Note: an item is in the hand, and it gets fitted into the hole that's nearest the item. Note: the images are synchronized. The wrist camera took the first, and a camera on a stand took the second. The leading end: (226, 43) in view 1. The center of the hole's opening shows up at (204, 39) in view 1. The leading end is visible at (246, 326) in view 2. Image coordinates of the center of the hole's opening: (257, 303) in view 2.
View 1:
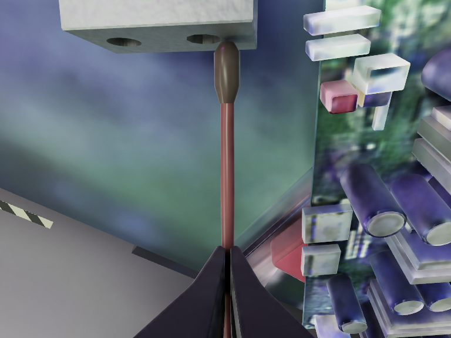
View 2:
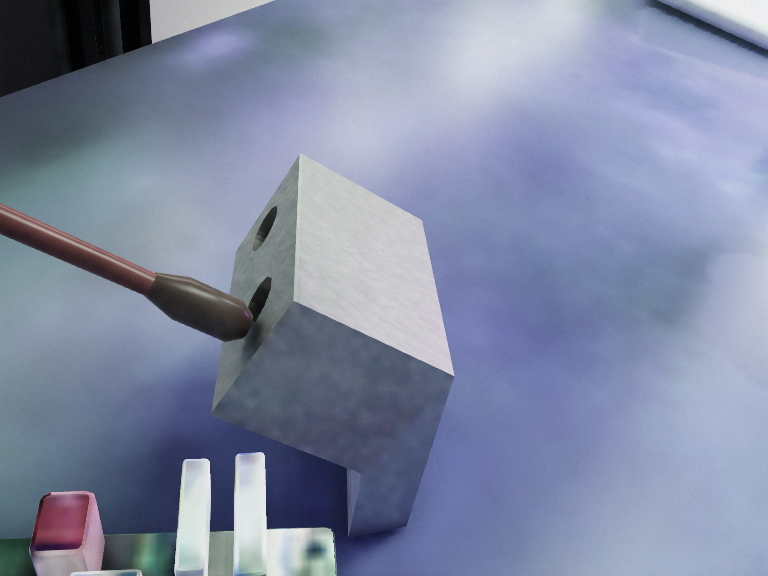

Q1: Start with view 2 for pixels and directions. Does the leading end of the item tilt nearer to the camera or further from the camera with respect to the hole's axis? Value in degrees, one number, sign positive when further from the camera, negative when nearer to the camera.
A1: 0
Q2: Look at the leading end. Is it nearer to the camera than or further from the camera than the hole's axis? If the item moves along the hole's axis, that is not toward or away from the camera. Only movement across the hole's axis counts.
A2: nearer
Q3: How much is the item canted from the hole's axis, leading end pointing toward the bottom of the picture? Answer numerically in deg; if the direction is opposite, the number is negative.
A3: 0
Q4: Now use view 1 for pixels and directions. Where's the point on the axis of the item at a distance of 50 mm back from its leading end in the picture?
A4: (227, 187)
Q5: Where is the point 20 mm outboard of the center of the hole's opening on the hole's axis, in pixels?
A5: (204, 100)
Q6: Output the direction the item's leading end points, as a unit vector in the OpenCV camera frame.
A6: [-0.01, -0.98, -0.17]
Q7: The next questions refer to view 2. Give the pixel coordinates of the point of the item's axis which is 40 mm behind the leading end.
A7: (43, 237)
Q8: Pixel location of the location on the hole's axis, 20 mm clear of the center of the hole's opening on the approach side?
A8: (165, 261)
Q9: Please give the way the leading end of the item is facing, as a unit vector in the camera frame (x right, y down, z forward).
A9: [0.83, 0.41, 0.38]
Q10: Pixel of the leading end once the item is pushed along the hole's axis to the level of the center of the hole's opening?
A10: (252, 329)
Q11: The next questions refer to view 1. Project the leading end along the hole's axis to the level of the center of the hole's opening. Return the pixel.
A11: (226, 39)
